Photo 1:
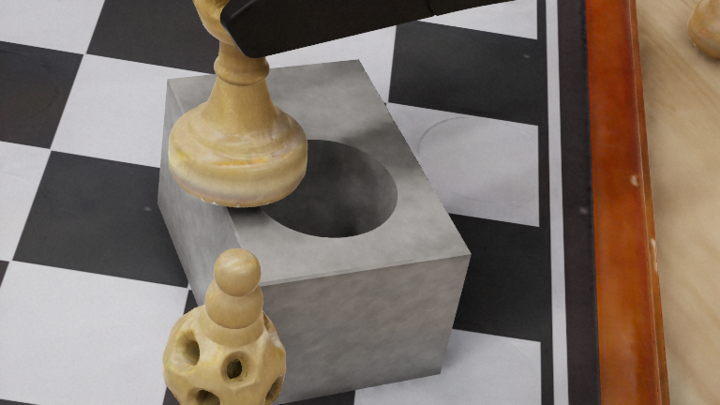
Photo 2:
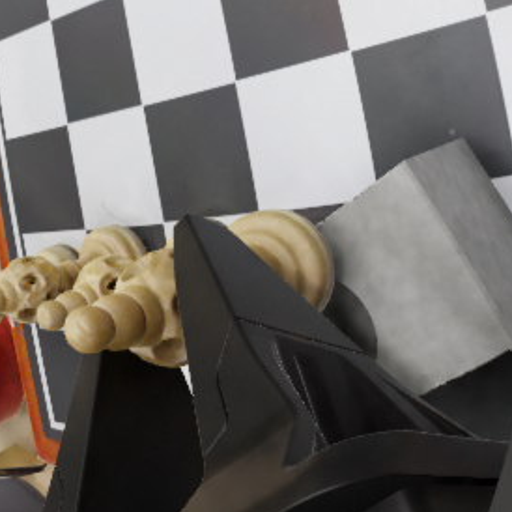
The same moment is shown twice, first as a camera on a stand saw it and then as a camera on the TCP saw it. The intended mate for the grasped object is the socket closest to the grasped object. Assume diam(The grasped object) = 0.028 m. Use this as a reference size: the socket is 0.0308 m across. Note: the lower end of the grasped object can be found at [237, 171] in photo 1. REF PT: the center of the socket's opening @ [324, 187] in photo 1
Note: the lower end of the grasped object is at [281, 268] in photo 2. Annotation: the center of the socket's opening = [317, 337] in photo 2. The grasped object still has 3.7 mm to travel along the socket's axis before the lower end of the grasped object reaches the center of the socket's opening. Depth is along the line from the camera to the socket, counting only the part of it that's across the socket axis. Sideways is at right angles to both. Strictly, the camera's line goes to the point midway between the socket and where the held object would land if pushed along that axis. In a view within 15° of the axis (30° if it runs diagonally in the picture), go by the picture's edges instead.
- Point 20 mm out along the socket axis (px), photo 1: [337, 111]
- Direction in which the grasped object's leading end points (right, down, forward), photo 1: [-0.08, 0.83, 0.56]
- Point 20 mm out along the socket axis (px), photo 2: [268, 368]
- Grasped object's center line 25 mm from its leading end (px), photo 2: [223, 290]
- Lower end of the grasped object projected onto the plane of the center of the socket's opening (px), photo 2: [290, 264]
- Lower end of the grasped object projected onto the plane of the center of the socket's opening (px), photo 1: [235, 185]
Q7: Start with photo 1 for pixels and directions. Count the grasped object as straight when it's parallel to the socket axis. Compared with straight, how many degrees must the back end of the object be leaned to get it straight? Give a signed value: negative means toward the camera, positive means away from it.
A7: -7°
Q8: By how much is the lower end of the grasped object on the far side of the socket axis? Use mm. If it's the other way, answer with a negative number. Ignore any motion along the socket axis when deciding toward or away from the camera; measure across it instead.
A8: -4
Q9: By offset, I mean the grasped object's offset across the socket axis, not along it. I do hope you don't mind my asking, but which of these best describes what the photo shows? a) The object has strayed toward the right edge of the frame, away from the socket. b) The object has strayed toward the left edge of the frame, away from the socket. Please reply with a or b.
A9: b
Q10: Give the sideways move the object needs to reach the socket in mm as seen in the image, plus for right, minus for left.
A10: +18 mm
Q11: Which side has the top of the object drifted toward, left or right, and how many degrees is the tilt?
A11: Left, 4°
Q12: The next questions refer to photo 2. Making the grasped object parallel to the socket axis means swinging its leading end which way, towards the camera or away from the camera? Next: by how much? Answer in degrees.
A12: 8 degrees towards
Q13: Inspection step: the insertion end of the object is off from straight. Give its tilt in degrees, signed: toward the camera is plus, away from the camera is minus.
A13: -8°
